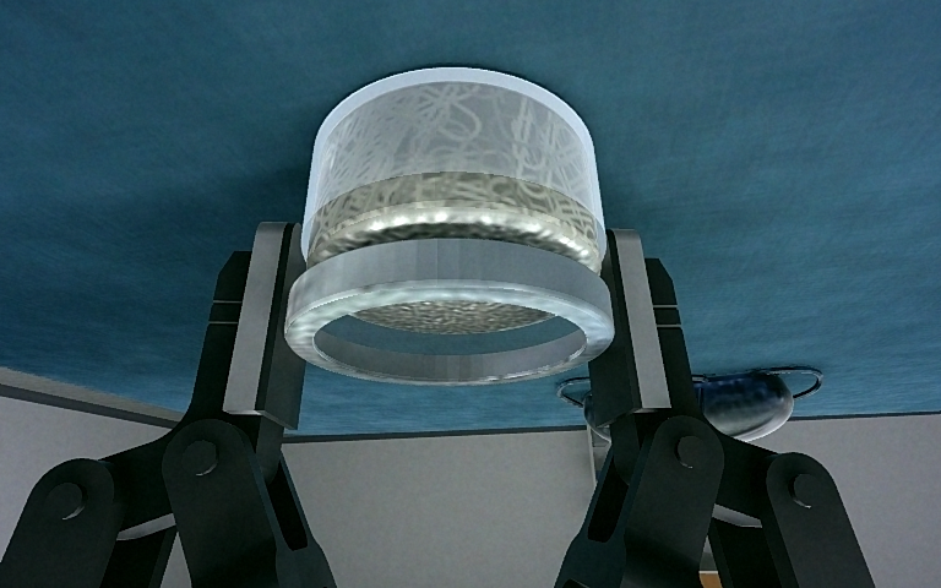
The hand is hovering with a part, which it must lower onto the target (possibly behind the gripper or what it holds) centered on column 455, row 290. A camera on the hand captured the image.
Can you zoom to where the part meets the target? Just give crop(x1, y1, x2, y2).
crop(160, 0, 650, 490)
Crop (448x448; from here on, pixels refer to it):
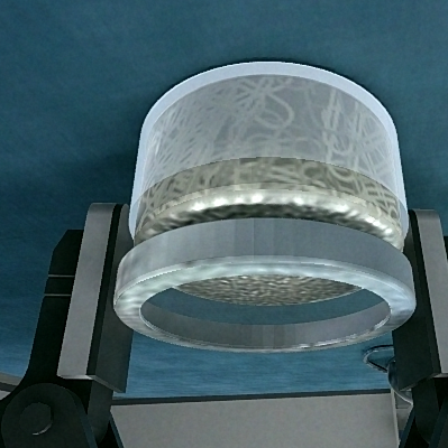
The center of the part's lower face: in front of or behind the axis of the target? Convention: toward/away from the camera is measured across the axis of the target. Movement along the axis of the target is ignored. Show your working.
Leading end at (266, 286), target at (270, 265)
Gap along the axis ≈ 2.9 mm
Pushed straight on, it lands at (266, 274)
Its miss has a component of 9.2 px away from the viewer
Scale that way ≈ 1.8 px/mm
Offset = 9.2 / 1.8 = 5.1 mm
Answer: behind
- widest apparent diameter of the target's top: 271 px
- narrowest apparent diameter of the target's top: 113 px
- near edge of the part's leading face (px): (266, 216)
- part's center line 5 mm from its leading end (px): (266, 308)
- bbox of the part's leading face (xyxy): [118, 217, 410, 325]
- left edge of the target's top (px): (137, 265)
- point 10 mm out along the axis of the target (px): (270, 310)
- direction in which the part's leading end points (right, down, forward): [-0.02, -0.92, 0.39]
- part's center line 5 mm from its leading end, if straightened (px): (266, 308)
